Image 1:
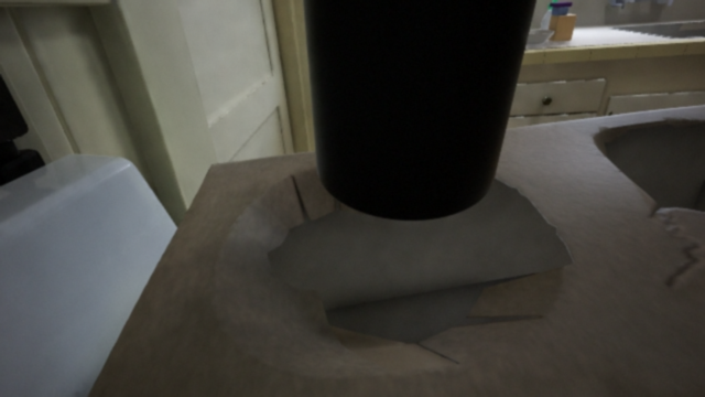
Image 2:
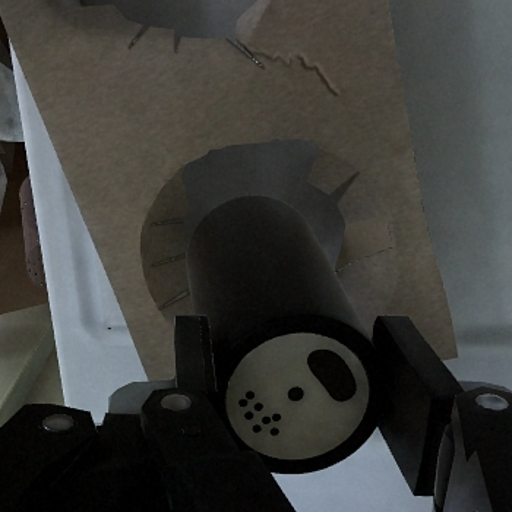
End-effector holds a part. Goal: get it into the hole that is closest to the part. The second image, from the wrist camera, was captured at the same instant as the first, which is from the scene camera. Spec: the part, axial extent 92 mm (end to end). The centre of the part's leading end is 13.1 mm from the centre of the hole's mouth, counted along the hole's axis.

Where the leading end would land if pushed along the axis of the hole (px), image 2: (253, 243)
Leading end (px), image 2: (251, 258)
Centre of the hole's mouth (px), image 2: (267, 259)
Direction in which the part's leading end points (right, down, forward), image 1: [0.03, 0.79, 0.61]

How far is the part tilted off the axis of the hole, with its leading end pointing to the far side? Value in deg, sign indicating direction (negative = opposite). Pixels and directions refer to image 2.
5

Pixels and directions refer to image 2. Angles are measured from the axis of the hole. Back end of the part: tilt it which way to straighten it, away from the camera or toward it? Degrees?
Away from the camera, 5°

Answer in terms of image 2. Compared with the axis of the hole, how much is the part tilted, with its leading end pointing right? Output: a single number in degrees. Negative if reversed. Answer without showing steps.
-8
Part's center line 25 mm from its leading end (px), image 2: (260, 286)
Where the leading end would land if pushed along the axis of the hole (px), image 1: (403, 214)
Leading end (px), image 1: (403, 167)
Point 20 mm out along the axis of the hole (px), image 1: (376, 147)
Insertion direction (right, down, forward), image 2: [0.11, -0.49, 0.87]
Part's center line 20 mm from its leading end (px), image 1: (408, 83)
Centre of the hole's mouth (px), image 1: (380, 224)
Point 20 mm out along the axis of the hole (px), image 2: (266, 284)

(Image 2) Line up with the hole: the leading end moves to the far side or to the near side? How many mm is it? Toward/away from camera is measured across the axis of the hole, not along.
Far side, 5.2 mm

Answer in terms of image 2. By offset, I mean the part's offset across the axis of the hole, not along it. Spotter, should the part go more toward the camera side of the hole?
No
